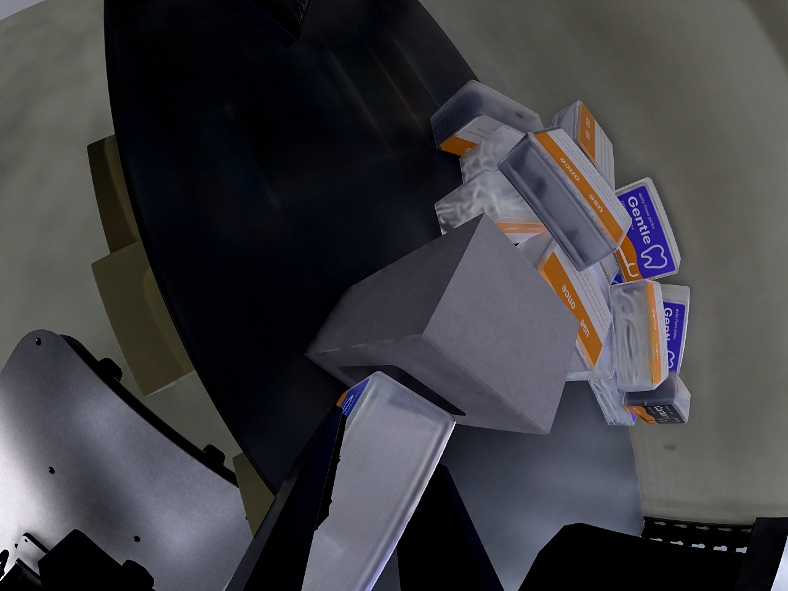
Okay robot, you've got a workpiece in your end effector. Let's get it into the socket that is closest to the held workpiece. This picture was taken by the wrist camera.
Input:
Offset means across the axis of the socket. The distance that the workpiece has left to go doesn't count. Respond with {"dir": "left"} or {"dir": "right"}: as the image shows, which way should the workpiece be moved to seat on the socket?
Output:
{"dir": "left"}

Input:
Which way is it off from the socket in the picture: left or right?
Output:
Right

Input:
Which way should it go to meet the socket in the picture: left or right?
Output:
Left

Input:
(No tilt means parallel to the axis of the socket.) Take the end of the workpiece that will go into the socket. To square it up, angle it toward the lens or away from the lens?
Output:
Toward the lens

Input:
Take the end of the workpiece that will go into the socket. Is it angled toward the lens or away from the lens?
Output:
Away from the lens

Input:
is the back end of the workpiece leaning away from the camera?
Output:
no
